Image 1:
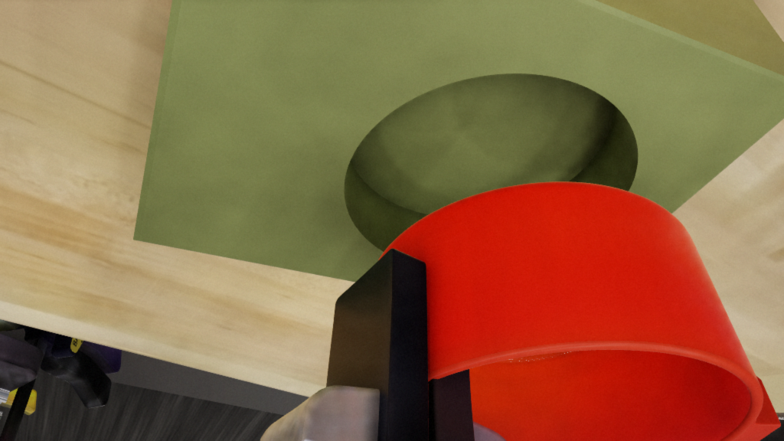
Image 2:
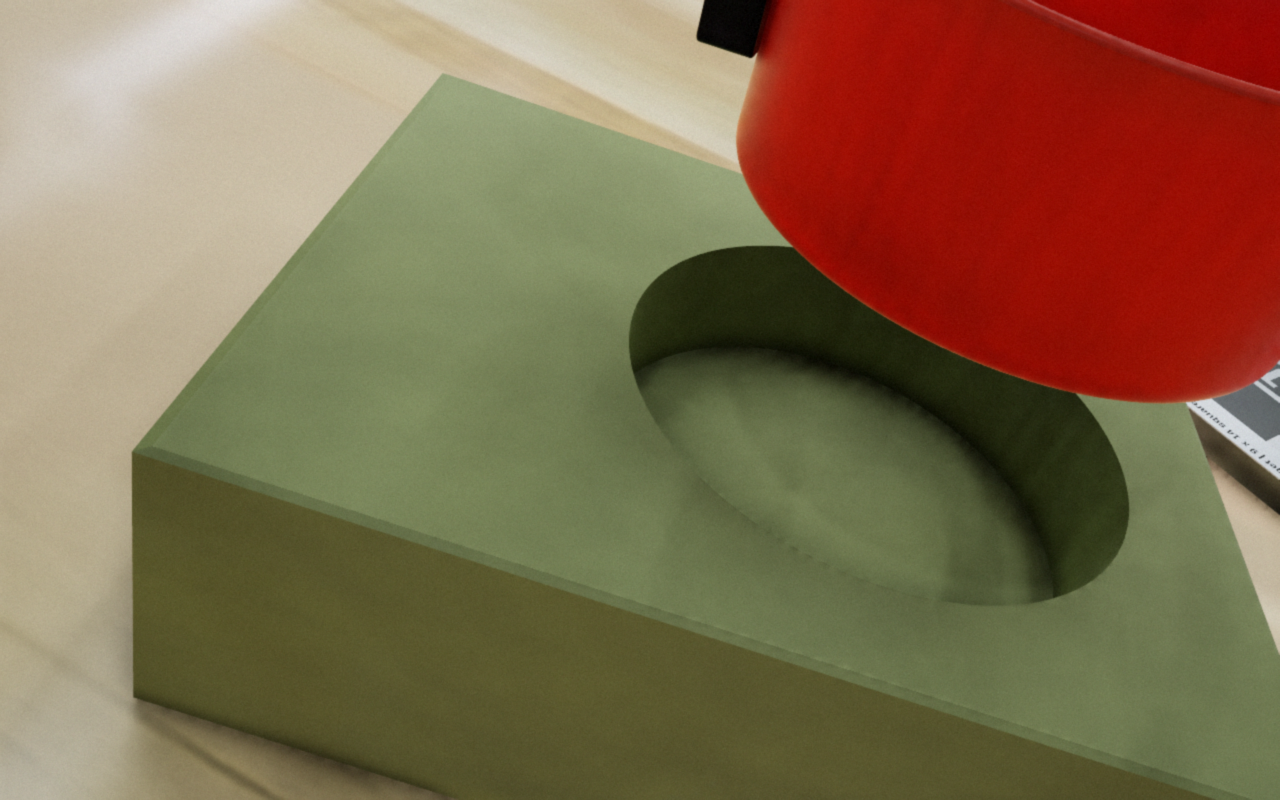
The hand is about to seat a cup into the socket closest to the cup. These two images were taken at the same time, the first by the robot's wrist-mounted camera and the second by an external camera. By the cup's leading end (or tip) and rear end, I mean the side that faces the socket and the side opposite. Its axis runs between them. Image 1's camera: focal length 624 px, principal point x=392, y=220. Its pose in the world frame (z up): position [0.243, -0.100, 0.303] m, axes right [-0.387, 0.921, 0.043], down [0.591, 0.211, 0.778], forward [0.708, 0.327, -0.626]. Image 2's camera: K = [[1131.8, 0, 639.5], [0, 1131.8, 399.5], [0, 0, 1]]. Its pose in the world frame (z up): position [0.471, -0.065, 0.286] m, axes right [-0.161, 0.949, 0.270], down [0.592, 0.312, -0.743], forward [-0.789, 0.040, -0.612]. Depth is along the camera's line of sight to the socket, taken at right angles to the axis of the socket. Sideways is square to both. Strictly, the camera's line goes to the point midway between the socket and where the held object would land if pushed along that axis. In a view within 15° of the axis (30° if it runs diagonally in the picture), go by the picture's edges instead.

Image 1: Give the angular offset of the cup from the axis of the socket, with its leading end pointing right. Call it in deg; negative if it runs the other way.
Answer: 1
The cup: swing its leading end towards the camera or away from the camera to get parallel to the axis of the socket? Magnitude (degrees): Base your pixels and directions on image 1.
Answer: towards, 1°
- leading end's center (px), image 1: x=524, y=282
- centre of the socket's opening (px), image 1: x=488, y=190
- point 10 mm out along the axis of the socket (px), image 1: x=494, y=221
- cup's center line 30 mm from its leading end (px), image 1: x=548, y=411
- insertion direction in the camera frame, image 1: [-0.04, -0.78, 0.63]
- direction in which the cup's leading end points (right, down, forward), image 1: [-0.02, -0.77, 0.63]
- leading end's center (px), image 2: x=996, y=228
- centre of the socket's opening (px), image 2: x=881, y=397
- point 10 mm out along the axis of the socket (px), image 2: x=910, y=341
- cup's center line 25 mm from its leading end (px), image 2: x=1094, y=41
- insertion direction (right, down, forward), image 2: [-0.27, 0.74, 0.61]
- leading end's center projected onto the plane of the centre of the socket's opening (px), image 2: x=904, y=395
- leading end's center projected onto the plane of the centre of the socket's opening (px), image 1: x=505, y=188
